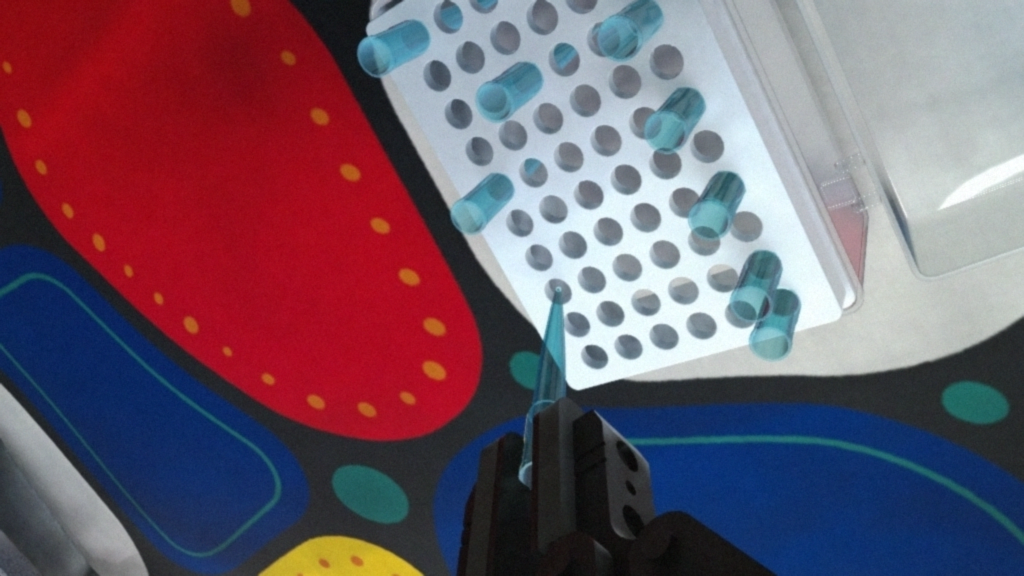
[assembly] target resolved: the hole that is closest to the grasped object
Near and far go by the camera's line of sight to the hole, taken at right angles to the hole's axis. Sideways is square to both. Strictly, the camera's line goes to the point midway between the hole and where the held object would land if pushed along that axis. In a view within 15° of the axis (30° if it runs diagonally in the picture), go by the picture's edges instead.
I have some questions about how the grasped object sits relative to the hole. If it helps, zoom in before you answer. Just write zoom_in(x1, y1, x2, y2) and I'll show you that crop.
zoom_in(470, 240, 610, 380)
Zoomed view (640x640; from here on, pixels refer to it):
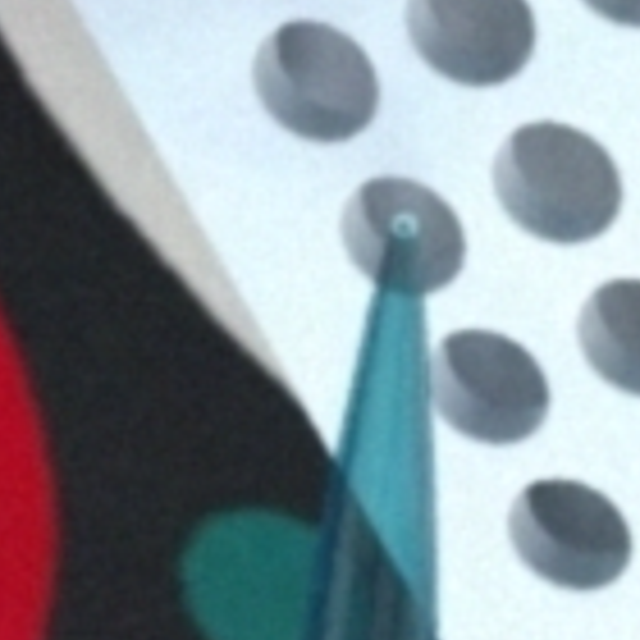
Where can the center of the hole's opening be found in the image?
(400, 235)
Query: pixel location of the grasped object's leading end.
(404, 226)
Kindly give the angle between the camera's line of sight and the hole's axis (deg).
35
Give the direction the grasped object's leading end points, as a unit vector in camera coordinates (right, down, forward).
[0.09, -0.51, 0.86]
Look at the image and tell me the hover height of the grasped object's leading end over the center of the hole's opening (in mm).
1.3
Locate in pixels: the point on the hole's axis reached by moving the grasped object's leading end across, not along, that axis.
(393, 246)
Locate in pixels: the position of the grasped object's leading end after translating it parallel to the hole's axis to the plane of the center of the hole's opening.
(411, 215)
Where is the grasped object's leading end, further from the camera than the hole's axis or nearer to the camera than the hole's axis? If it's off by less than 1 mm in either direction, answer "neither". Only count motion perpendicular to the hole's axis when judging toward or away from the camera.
Nearer
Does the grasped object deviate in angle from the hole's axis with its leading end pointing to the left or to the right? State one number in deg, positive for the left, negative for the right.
15
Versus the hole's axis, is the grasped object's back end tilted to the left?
No
